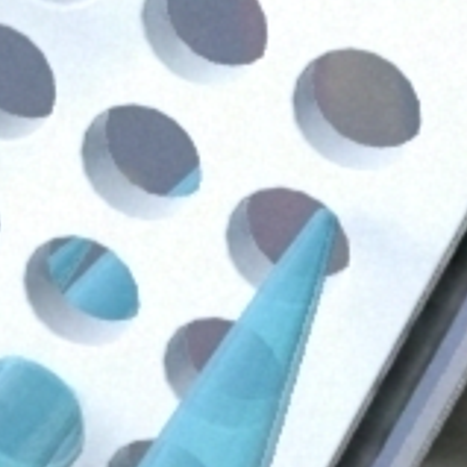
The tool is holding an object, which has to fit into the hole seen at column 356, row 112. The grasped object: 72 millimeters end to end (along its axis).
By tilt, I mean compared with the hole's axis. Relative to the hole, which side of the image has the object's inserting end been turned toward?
Left
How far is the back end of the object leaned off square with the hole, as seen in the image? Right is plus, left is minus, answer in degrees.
5°
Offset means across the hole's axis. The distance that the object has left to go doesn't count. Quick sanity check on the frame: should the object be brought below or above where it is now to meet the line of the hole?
Above
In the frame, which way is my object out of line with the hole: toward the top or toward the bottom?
bottom
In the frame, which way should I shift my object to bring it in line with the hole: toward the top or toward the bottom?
top
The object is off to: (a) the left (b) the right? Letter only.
a
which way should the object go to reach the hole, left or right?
right
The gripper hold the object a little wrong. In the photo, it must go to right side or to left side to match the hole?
Right side
